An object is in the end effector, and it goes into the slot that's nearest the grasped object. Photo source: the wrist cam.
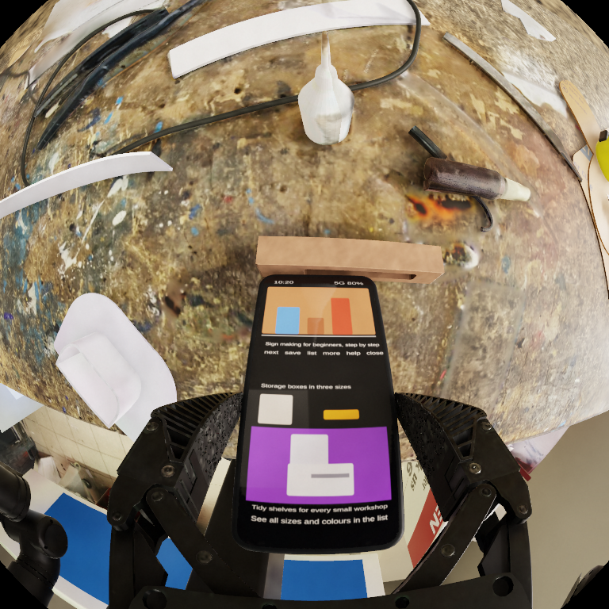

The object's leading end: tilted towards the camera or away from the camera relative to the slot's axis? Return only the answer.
Away

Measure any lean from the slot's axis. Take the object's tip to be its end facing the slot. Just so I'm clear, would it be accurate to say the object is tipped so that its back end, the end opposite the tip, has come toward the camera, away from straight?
Yes

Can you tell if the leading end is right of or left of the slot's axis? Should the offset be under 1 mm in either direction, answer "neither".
Left

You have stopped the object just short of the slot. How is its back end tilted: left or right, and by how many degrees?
Right, 4°

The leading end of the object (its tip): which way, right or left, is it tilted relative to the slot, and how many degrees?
Left, 4°
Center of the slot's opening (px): (361, 274)
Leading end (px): (317, 278)
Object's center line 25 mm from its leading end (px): (318, 305)
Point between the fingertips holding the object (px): (318, 373)
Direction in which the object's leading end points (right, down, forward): [0.02, -0.78, 0.62]
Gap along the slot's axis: 0.37 cm
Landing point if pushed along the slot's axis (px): (317, 273)
